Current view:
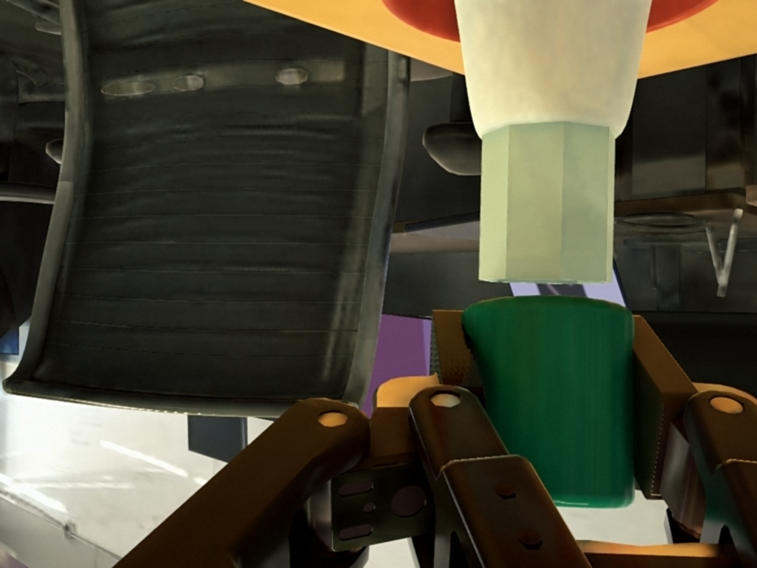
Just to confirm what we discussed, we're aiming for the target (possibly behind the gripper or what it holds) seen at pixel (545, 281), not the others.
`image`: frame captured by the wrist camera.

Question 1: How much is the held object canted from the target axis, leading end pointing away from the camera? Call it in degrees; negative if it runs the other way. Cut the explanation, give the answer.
11
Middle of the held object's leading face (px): (545, 310)
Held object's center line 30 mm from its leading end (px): (545, 459)
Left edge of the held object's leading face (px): (462, 310)
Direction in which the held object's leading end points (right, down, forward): [0.05, -0.97, 0.22]
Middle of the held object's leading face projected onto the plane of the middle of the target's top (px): (546, 280)
